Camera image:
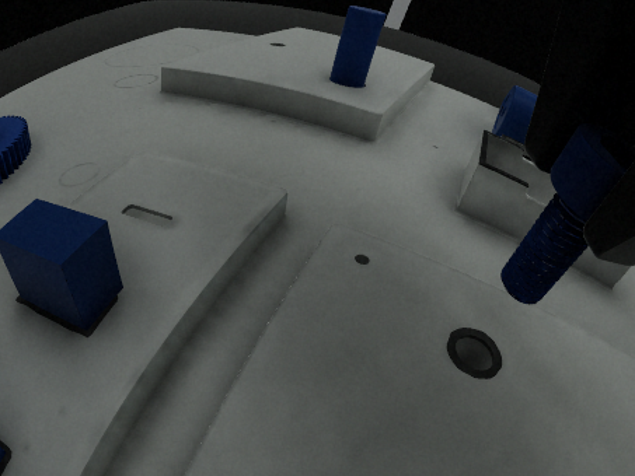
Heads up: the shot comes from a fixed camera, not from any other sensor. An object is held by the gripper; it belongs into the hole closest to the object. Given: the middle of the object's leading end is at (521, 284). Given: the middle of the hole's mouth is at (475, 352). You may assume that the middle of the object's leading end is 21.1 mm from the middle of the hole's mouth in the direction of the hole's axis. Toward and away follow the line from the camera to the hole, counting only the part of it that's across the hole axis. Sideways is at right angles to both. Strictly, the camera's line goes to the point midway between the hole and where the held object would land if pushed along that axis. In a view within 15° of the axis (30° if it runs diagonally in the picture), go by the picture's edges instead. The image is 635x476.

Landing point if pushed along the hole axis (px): (467, 357)
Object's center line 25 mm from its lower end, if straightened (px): (605, 162)

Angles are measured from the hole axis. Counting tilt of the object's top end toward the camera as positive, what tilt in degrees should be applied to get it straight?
-9.3°

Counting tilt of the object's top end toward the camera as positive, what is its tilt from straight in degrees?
9.3°

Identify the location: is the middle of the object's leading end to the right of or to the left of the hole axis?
Left

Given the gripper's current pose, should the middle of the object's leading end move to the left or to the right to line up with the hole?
Right

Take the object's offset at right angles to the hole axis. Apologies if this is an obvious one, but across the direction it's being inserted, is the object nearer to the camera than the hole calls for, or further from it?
nearer

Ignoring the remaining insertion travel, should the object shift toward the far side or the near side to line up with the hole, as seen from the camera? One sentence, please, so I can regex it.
It should shift toward the far side.
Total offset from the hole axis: 2.5 mm
